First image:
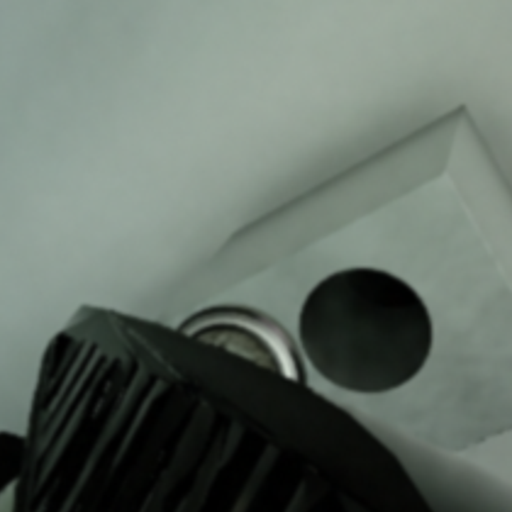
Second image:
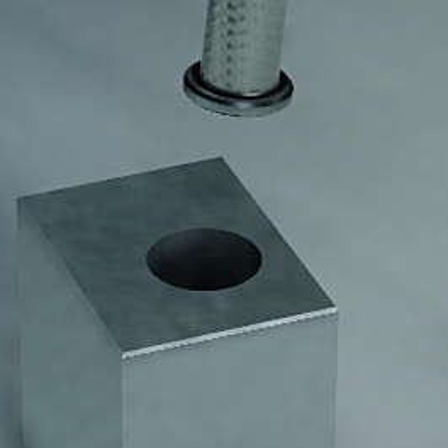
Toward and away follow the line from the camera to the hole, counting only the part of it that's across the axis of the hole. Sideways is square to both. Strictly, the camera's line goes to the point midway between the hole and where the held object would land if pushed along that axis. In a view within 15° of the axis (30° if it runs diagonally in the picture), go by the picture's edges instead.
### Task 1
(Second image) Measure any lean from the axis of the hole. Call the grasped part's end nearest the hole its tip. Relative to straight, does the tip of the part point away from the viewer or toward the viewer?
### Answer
toward
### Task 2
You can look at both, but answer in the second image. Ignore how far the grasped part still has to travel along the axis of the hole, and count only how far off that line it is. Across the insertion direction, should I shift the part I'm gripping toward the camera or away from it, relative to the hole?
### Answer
I should shift it toward the camera.
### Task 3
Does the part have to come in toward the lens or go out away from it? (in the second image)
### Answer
in
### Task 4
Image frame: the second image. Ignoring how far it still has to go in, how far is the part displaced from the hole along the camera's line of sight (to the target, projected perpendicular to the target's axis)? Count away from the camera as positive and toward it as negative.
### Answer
+10 mm
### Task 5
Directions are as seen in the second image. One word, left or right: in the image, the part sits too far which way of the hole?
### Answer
right
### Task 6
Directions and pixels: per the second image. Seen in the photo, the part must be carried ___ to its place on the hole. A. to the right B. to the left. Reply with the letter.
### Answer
B
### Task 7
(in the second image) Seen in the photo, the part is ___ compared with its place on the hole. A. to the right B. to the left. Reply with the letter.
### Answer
A
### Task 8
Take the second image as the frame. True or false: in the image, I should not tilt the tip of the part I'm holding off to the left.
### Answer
True
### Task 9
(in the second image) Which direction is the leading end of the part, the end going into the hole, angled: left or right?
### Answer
left
